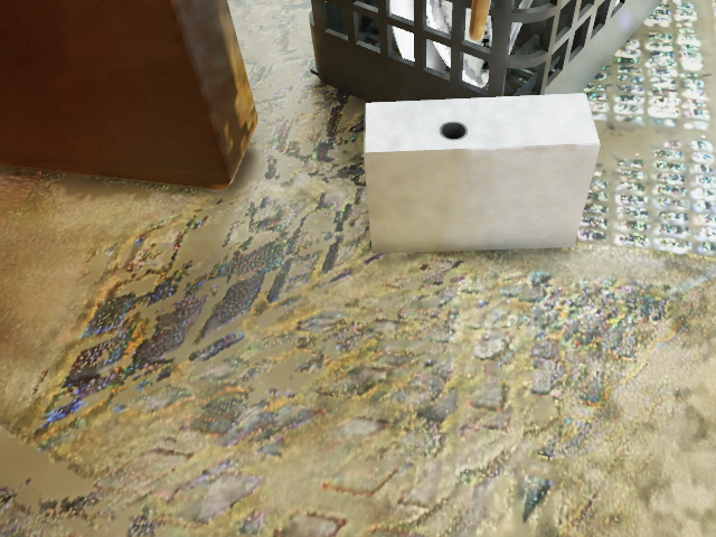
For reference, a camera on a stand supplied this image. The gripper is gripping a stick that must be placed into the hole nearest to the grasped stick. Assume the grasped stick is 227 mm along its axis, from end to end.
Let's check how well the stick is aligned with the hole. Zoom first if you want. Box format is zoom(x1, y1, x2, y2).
zoom(370, 20, 550, 200)
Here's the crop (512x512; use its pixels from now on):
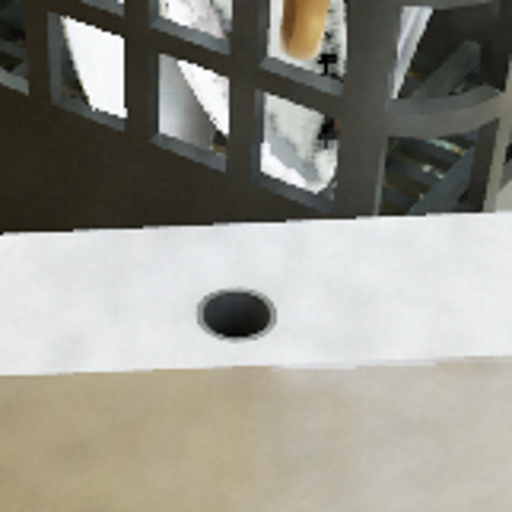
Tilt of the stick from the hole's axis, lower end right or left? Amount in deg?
4.6° left
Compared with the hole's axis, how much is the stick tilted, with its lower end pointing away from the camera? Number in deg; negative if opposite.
+3.1
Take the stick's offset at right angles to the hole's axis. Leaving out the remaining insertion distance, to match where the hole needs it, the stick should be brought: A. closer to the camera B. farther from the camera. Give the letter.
B
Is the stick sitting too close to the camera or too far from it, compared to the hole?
Too close
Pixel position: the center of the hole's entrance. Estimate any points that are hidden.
(236, 314)
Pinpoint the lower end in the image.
(299, 46)
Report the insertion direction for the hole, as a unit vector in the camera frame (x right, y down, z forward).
[0.07, 0.62, 0.78]
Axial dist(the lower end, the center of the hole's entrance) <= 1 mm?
no
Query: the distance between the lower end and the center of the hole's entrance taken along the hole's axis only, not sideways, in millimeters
28
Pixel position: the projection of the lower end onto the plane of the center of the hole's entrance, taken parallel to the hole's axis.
(280, 328)
